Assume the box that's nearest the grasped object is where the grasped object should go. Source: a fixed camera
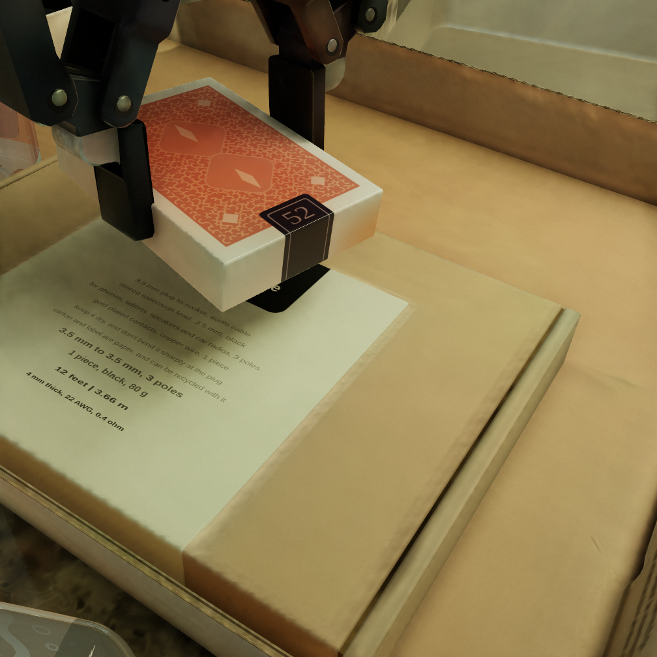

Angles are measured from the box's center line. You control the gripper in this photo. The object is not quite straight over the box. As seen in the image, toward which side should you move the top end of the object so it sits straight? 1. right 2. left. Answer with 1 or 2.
2

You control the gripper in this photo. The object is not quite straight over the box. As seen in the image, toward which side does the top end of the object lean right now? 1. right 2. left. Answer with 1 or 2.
1

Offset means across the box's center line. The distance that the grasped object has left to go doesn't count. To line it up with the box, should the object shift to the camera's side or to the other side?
the camera's side

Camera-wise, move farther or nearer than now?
Nearer

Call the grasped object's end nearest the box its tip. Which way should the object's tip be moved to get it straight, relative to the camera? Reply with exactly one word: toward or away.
toward

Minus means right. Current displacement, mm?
-8.1 mm

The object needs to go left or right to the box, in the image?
Left

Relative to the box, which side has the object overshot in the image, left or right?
Right

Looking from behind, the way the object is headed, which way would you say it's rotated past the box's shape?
Clockwise.

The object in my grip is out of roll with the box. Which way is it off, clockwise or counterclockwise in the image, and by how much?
Clockwise, by 14°.
